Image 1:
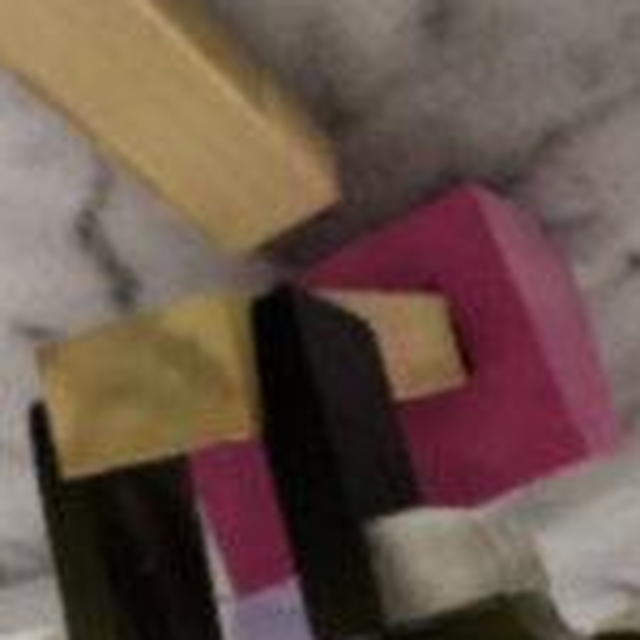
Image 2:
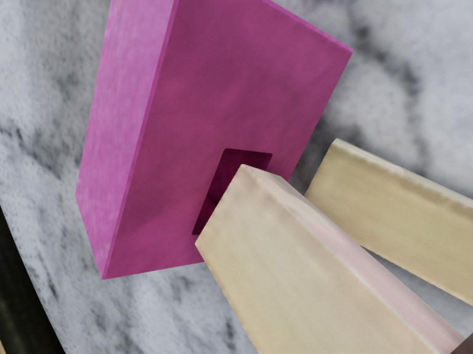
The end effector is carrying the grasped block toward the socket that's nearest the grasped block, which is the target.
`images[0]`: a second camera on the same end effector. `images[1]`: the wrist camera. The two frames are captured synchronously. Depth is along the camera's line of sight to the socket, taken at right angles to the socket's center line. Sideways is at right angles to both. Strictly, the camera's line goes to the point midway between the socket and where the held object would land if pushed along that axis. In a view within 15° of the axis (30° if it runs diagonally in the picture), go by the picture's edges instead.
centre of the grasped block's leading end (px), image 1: [385, 356]
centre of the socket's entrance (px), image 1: [387, 356]
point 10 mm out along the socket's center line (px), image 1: [363, 356]
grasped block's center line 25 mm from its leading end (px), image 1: [324, 364]
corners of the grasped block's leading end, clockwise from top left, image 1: [307, 332], [443, 293], [467, 382], [329, 418]
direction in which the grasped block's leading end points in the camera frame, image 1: [0.38, -0.03, 0.92]
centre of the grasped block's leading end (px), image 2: [237, 209]
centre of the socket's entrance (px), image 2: [232, 194]
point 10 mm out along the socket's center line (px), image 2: [253, 217]
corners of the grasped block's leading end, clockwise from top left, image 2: [240, 162], [280, 175], [235, 246], [193, 243]
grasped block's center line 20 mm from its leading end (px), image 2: [284, 265]
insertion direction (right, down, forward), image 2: [-0.54, -0.52, 0.66]
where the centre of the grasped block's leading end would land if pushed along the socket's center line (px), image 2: [228, 198]
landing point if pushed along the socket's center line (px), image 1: [395, 357]

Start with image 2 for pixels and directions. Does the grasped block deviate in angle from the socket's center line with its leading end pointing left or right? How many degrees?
2 deg right

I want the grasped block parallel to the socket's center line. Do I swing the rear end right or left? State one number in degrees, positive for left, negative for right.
-2

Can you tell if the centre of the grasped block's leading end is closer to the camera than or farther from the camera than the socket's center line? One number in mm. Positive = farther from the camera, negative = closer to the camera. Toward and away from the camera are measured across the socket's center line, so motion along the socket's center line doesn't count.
0.2

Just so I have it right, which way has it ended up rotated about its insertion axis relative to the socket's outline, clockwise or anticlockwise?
Clockwise

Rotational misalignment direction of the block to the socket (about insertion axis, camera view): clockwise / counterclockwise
clockwise

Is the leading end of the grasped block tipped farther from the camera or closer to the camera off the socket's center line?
farther

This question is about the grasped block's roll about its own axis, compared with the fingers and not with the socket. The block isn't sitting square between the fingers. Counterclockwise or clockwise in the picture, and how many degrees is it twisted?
Clockwise, 7°

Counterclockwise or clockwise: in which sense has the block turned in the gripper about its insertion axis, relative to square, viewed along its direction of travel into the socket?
Clockwise

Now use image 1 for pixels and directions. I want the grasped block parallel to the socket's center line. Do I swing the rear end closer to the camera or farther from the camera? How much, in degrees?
1 deg farther

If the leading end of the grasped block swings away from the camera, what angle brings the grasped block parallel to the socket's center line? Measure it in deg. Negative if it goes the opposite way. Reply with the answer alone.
-1

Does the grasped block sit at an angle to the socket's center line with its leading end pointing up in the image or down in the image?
up

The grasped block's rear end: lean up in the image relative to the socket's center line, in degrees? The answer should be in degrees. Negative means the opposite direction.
-3
